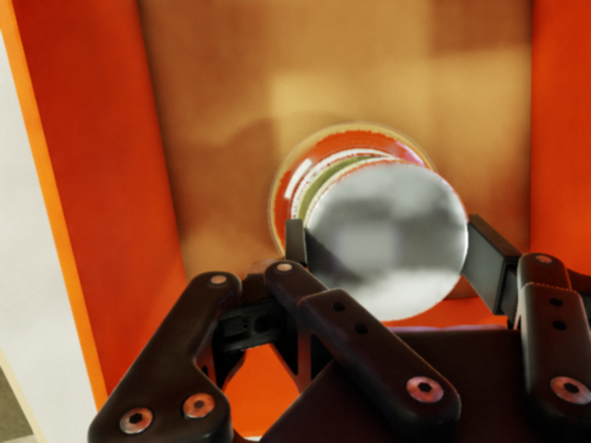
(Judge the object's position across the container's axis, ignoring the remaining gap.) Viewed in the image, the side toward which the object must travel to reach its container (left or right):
Left
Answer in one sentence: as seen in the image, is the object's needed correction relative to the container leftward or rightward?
Its needed correction is leftward.
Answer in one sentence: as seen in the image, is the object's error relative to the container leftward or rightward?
Its error is rightward.
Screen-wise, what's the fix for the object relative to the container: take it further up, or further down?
Take it further up on the screen.
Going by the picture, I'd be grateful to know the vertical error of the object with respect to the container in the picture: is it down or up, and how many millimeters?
Down, 4.1 mm
